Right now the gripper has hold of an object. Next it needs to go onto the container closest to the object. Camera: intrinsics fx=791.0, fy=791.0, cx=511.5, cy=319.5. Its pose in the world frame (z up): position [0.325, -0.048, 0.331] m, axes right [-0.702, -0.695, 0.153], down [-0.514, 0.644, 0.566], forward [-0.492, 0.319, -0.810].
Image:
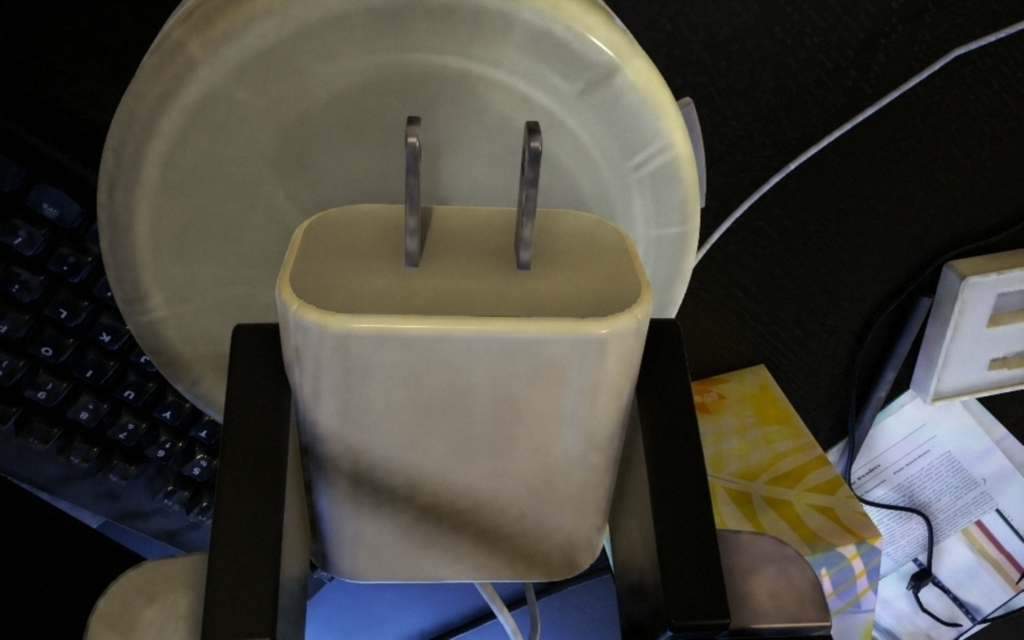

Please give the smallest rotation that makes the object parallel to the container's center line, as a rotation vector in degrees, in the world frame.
[3, -4, 0]
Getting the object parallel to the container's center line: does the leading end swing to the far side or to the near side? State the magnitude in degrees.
1° to the near side
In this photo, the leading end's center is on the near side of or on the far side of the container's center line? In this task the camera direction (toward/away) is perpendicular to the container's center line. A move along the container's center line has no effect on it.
near side
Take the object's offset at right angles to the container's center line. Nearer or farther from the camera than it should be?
nearer
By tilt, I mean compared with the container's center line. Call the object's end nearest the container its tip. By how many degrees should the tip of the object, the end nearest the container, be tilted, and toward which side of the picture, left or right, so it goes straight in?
5° to the left
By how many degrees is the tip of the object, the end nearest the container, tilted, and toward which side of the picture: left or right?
5° to the right
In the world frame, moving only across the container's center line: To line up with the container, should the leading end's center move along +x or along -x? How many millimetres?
0.4 mm -x
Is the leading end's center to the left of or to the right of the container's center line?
right
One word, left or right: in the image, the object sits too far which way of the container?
right
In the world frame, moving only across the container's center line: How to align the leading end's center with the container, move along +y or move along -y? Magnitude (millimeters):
7.3 mm +y
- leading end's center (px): (461, 333)
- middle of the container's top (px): (419, 269)
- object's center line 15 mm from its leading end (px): (462, 400)
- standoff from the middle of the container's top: 28.1 mm
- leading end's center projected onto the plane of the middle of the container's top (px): (445, 240)
